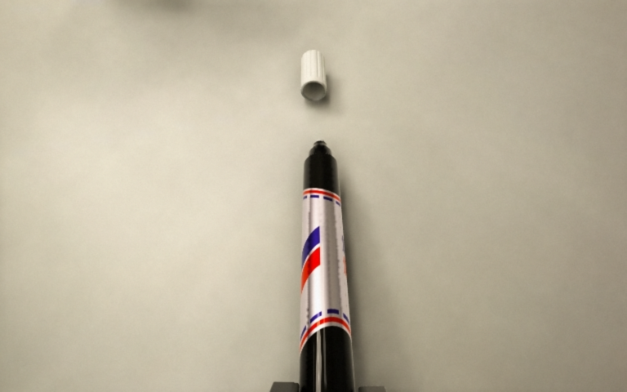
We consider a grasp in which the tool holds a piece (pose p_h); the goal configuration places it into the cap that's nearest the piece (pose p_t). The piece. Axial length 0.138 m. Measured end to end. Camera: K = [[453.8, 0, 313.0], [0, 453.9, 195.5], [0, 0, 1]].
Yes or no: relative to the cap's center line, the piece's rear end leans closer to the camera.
Yes
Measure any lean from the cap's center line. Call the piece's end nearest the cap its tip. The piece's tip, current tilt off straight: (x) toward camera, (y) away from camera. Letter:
y
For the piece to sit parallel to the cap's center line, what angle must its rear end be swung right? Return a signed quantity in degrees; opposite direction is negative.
0.2
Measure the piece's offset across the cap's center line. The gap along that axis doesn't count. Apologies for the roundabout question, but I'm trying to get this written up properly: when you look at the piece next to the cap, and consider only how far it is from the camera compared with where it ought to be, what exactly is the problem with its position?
It's too far from the camera
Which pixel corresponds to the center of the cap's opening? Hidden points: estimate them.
[313, 91]
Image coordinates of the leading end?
[319, 139]
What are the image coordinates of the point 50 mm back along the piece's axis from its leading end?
[322, 210]
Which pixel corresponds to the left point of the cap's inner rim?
[302, 91]
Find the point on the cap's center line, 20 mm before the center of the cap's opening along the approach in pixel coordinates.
[314, 117]
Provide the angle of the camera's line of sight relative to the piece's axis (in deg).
33.3 deg
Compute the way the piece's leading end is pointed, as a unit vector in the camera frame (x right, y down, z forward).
[-0.01, -0.65, 0.76]
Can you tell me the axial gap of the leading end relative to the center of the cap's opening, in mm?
33.6 mm
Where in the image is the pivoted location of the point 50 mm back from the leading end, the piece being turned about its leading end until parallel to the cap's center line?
[322, 226]
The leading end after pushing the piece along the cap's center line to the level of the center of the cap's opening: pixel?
[318, 94]
